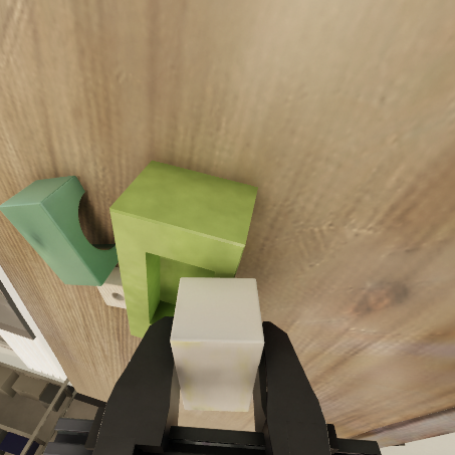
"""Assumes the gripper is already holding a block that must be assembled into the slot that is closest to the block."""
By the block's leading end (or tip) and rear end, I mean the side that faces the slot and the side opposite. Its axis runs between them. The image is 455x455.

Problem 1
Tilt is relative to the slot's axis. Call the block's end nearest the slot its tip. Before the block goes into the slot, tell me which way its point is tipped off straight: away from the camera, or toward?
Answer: Away

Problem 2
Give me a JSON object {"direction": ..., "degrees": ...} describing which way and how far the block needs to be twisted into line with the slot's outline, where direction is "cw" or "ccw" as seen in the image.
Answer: {"direction": "cw", "degrees": 9}

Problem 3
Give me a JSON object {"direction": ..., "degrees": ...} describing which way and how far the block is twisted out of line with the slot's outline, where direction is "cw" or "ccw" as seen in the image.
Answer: {"direction": "ccw", "degrees": 9}

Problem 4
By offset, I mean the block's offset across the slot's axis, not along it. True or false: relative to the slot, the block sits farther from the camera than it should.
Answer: False

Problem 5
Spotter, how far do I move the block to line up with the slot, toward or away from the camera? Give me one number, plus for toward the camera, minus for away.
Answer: -5 mm

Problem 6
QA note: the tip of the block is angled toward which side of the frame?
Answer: Left

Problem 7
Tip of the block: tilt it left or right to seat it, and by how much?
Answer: Right by 11°

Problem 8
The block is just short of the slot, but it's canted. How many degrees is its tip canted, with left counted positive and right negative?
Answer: +11°

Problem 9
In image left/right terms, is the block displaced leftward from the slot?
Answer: No

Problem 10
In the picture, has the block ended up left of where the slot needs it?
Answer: No

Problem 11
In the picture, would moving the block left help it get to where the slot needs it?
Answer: Yes
